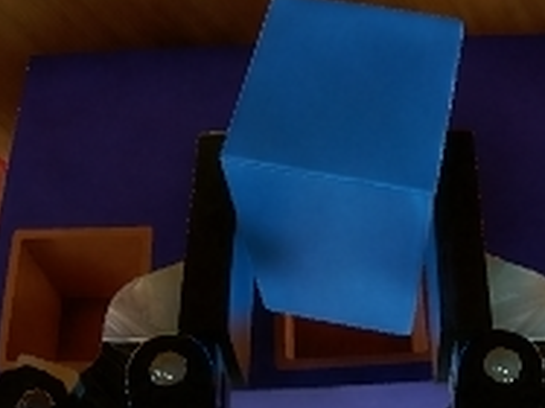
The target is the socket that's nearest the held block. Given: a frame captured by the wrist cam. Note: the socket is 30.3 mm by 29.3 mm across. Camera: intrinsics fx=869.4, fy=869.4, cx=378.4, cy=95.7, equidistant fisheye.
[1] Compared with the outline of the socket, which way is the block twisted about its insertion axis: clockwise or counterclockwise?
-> It's twisted clockwise.

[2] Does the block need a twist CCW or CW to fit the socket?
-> It needs a 15° twist CCW.

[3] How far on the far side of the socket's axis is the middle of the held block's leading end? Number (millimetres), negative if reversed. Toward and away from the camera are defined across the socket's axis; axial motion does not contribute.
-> +0.6

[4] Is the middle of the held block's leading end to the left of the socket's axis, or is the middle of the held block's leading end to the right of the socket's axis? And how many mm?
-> left, 0.1 mm

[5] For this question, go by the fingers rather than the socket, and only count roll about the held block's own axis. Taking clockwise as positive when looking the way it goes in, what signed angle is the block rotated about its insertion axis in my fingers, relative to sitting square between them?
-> 12°

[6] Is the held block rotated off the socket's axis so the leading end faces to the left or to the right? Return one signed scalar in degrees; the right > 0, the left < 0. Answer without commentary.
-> +1

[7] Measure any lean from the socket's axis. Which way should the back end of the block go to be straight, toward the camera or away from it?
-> Away from the camera, by 4°.

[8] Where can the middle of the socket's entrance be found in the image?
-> [352, 289]

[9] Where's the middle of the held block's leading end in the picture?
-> [352, 255]

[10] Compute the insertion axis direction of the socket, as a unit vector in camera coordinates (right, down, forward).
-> [-0.02, 0.60, 0.80]

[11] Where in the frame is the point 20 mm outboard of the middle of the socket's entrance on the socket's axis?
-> [352, 247]

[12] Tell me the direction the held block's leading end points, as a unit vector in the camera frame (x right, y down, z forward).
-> [-0.01, 0.55, 0.84]

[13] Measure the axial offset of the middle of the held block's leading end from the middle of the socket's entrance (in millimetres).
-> 15.5 mm

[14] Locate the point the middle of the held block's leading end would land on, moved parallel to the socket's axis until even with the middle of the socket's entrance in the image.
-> [352, 287]
